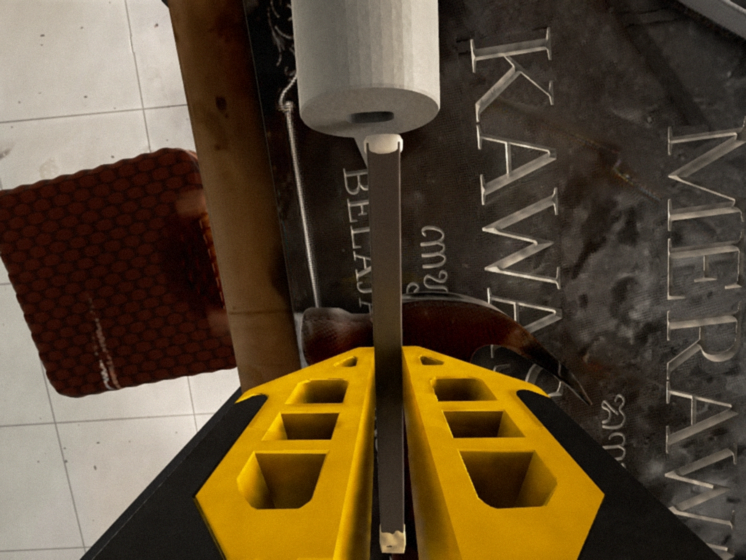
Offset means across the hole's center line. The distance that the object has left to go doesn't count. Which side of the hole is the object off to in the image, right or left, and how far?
Right, 2.9 mm
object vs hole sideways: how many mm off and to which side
2.9 mm, right
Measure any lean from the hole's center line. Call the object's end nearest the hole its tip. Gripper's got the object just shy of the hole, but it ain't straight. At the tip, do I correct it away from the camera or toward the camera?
Away
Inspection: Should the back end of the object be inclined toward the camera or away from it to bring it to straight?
The back end should be inclined 6° toward the camera.
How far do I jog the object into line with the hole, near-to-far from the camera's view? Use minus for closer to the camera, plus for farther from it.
-1.6 mm
